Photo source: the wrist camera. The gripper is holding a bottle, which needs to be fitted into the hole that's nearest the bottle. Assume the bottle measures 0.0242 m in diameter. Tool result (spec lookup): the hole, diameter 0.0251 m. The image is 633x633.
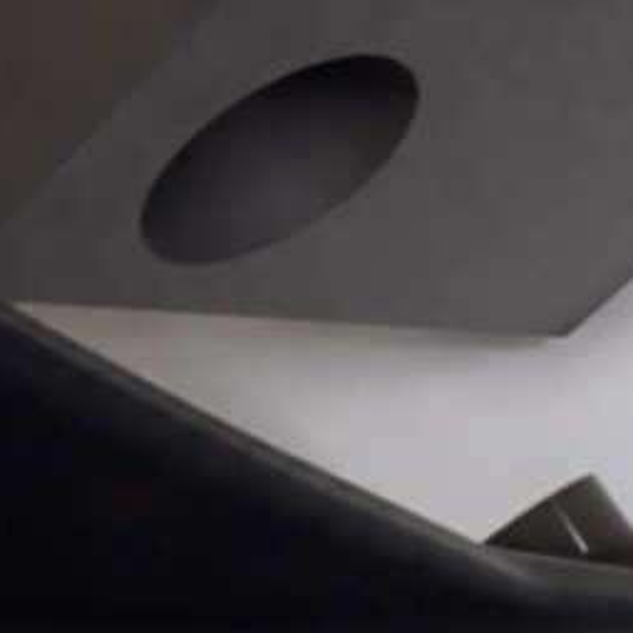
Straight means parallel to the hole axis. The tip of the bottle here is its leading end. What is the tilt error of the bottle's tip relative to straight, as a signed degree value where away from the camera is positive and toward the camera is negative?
-5°
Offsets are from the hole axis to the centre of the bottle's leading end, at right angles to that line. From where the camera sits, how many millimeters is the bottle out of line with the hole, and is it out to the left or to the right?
2.5 mm, to the left
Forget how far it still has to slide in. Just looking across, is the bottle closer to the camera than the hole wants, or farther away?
closer
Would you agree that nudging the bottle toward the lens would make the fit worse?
Yes
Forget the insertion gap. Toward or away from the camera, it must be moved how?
Away from the camera
